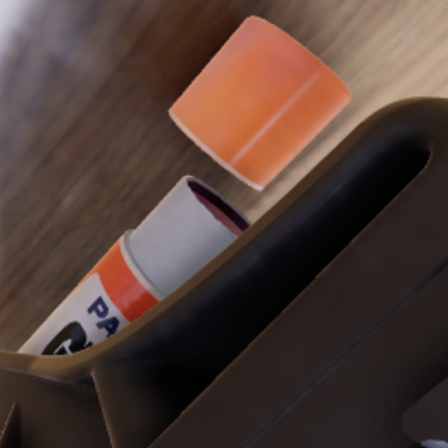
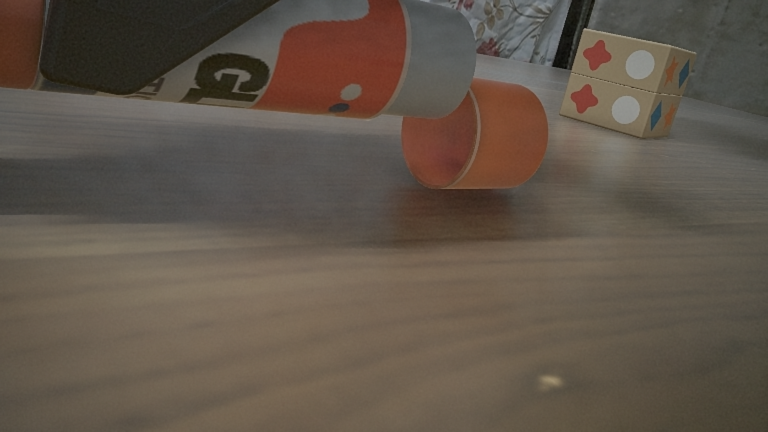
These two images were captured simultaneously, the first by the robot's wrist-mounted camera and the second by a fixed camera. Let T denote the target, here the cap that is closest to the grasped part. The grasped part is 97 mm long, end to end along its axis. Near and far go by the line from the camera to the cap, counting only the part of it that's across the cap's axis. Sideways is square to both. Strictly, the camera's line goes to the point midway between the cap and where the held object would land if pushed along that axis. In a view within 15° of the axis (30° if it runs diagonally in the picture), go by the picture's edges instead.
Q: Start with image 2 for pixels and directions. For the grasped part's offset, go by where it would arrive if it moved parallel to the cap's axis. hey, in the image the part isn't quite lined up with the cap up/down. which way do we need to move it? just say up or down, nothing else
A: down
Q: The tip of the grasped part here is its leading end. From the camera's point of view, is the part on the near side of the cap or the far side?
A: The near side.
